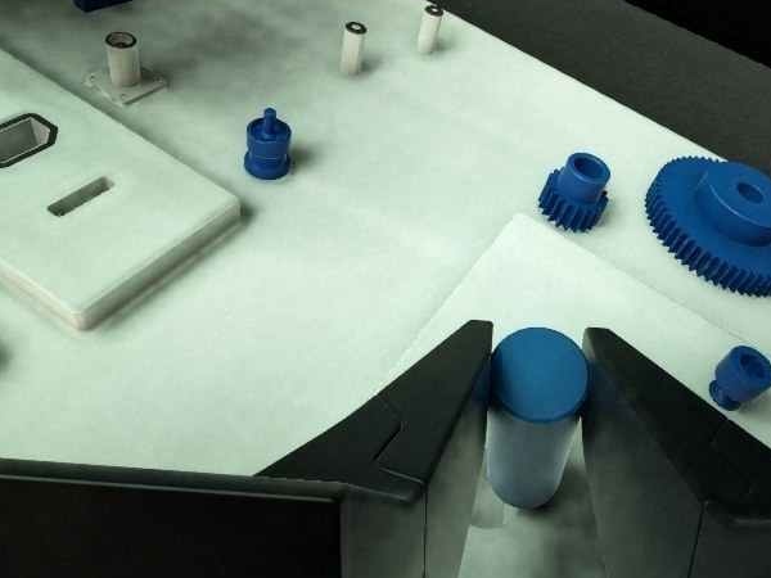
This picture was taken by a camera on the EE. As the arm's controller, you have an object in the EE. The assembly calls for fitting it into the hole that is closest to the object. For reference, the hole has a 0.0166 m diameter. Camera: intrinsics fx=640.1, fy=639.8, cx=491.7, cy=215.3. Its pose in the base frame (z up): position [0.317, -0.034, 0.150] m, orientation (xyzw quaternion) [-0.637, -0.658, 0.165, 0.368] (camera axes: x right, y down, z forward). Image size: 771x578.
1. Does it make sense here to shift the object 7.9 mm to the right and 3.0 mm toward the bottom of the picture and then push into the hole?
Not yet. That move goes the wrong way. Swing the object's back end 15 deg to the right and 7 deg toward the top of the picture, pivoting on its lower end. Shift the object 7.9 mm to the left and 3.0 mm toward the bottom of the picture. Then guide it straight in.

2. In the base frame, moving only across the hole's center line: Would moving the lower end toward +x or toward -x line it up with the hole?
+x

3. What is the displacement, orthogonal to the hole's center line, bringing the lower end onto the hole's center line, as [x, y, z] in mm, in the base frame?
[2.3, -8.1, 0.0]

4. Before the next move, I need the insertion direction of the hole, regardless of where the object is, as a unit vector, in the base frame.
[0.00, 0.00, -1.00]

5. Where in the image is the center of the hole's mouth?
x=484, y=485

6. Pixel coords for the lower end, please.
x=523, y=469

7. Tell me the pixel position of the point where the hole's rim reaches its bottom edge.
x=483, y=527

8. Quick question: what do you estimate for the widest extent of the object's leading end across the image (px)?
77 px

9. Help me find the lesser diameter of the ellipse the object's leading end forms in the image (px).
73 px

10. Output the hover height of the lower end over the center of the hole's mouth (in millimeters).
3.0 mm

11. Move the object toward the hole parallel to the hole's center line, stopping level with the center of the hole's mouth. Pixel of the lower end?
x=519, y=475

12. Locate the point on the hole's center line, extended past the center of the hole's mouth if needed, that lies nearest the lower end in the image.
x=488, y=479

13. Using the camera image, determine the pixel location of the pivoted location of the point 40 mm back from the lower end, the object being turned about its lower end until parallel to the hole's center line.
x=596, y=372
